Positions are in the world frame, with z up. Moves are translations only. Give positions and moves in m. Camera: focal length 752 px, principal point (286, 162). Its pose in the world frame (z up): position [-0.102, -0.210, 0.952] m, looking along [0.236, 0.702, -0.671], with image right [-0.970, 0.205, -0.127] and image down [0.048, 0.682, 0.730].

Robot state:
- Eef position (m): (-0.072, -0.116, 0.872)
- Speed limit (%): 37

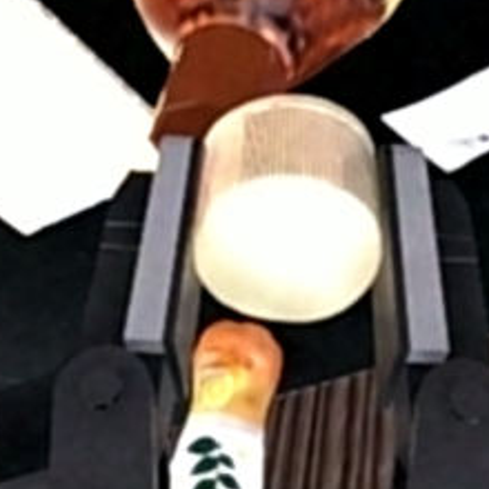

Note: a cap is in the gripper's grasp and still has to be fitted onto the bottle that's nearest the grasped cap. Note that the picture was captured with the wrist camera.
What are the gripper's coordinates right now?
(-0.072, -0.116, 0.872)

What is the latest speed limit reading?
37%
